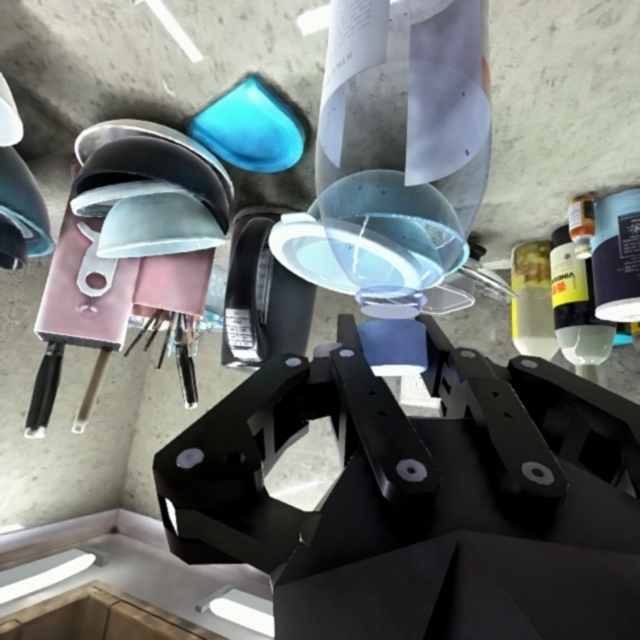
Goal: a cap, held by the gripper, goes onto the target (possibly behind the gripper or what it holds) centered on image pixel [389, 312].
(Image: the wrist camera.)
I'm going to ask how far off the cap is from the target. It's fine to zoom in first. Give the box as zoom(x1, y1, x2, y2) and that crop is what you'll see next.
zoom(330, 280, 440, 390)
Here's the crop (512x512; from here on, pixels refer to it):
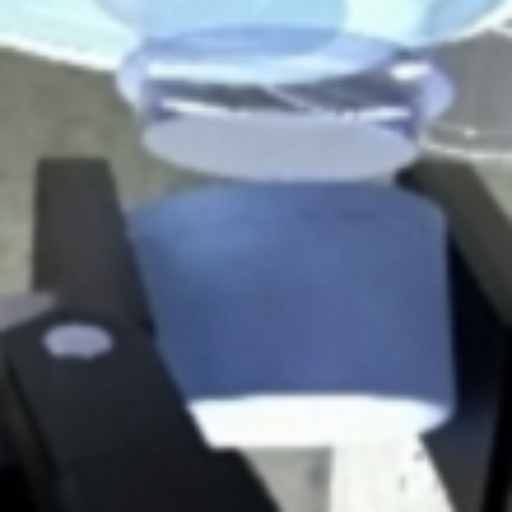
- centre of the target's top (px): (277, 149)
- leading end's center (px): (276, 225)
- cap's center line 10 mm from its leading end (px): (281, 331)
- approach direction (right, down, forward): [0.10, -0.97, 0.23]
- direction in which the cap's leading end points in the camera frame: [0.00, -0.96, 0.29]
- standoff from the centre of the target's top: 6 mm
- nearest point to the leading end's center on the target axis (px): (273, 217)
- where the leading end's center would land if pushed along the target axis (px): (279, 159)
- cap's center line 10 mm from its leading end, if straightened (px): (269, 331)

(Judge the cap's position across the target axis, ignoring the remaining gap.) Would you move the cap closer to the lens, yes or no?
Yes

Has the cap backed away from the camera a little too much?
Yes

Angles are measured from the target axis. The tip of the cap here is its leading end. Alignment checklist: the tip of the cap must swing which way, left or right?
right

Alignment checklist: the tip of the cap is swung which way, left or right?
left

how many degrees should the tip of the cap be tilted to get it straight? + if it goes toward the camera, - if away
+2.9°
